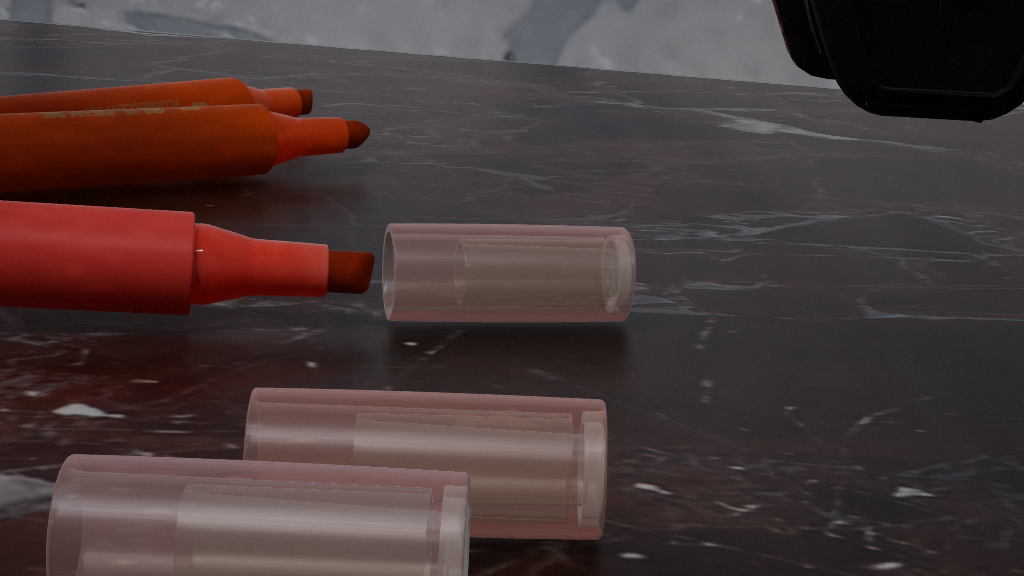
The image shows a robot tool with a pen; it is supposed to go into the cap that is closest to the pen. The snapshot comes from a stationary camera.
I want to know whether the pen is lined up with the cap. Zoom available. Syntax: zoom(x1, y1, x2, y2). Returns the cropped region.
zoom(160, 130, 420, 390)
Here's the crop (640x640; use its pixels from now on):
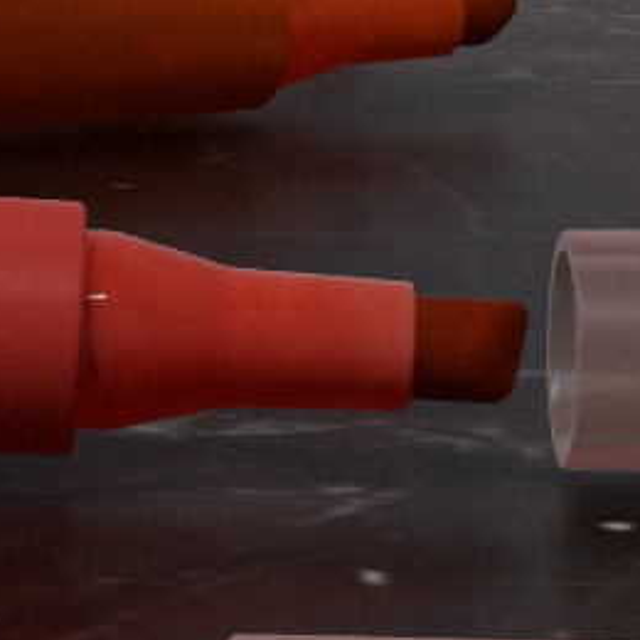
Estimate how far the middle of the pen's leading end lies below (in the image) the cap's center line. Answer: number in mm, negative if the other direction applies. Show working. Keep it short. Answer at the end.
Leading end at (526, 352), cap at (562, 349)
Gap along the axis ≈ 2.4 mm
Pushed straight in, it lands at (566, 353)
Its miss has a component of 3.1 px toward the bottom of the picture
Scale that way ≈ 16.86 px/mm
Offset = 3.1 / 16.86 = 0.2 mm
=> 0.2
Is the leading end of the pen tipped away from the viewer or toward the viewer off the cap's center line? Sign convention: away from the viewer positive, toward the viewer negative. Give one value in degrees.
1
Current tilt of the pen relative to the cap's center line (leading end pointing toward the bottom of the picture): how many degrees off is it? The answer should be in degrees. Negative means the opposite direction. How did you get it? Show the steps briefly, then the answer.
Leading end at (526, 352)
20 mm back along its center line: (185, 334)
If it were straight, that would be at (184, 351)
The difference has a component of 16.9 px toward the top of the picture
At about 17.19 px/mm, that's 16.9 / 17.19 = 1.0 mm
Its back end leans asin(1.0 / 20) = 3° that way, so its leading end points toward the bottom of the picture
=> 3
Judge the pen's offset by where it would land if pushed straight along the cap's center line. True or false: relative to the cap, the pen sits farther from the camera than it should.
False
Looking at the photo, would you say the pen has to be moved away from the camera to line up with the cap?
Yes
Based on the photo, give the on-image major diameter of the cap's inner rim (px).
189 px
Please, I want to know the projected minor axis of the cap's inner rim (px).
25 px
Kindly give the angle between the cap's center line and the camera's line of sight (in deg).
82°
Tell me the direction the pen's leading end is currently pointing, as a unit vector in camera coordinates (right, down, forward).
[0.98, 0.05, 0.21]
